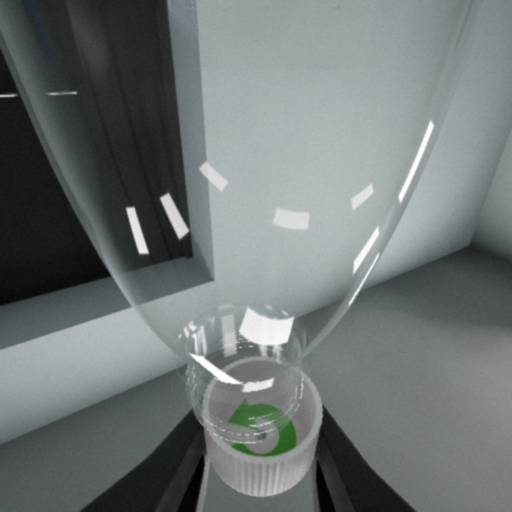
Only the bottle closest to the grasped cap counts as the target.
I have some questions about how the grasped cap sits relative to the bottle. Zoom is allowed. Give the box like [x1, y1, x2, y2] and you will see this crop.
[160, 240, 430, 510]
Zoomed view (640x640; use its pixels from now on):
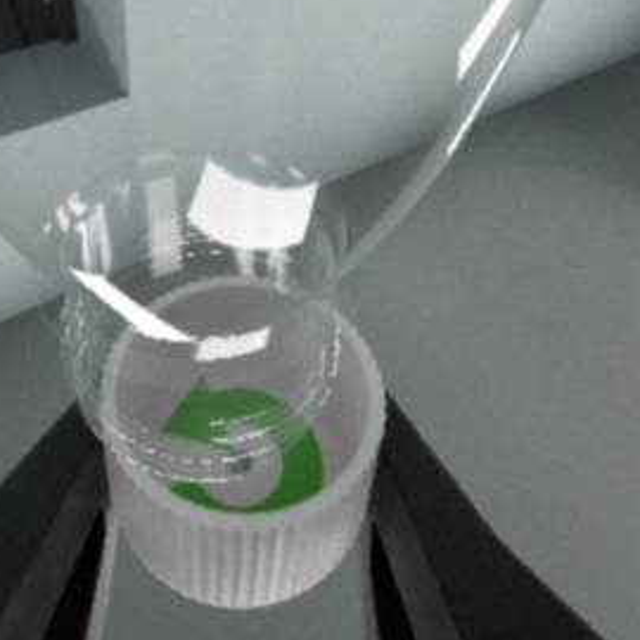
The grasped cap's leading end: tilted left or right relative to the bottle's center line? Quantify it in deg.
Right, 0.8 degrees
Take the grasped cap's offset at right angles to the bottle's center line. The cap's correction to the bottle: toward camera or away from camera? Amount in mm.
Away from camera, 1 mm.
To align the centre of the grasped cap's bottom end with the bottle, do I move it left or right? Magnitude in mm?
Left, 4 mm
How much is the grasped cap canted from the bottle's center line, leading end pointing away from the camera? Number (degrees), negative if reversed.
-1.3
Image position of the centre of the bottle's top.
(202, 363)
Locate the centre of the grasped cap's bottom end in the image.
(242, 384)
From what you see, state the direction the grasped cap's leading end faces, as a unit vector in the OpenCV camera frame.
[0.02, -0.85, -0.52]
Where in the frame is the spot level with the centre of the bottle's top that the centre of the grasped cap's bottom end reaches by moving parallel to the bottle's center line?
(242, 372)
